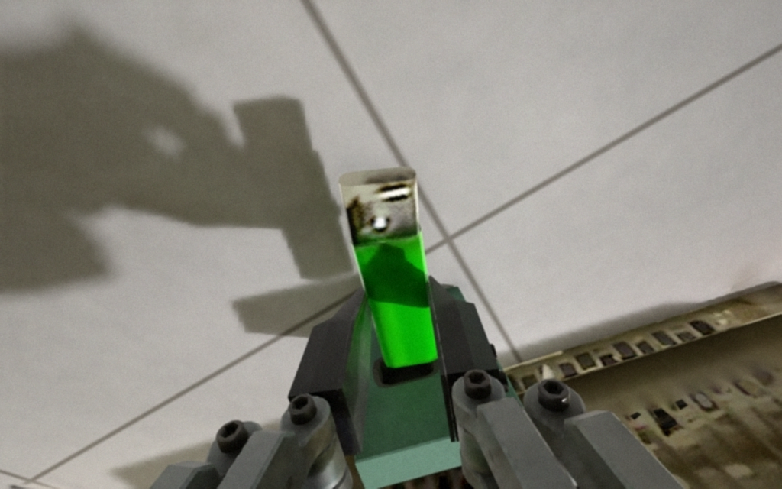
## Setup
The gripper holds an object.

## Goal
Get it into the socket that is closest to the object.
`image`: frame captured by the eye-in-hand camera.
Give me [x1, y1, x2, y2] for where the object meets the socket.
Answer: [230, 169, 550, 489]
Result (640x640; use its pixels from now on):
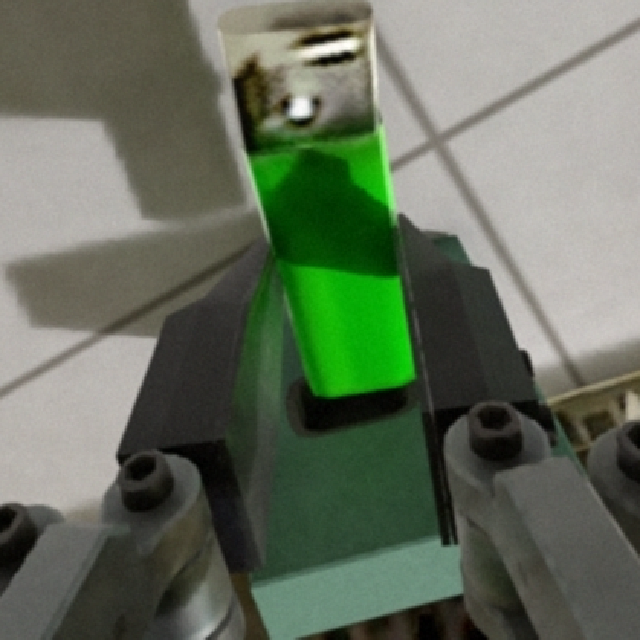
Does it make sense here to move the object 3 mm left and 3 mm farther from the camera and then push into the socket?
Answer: No. Roll the object 7° counterclockwise, as seen from its tail end. Then make that move, and push it straight in.
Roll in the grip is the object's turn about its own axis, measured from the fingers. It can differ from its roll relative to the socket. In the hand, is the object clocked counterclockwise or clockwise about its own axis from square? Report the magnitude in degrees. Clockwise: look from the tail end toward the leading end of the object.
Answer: counterclockwise, 3°
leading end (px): x=361, y=368
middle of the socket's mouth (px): x=351, y=395
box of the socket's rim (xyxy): [295, 362, 408, 431]
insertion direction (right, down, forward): [0.14, 0.82, 0.55]
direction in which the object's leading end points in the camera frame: [0.16, 0.82, 0.54]
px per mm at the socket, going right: 4.5
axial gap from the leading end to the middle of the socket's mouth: 12 mm
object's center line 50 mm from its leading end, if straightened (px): x=328, y=177
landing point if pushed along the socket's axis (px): x=368, y=404
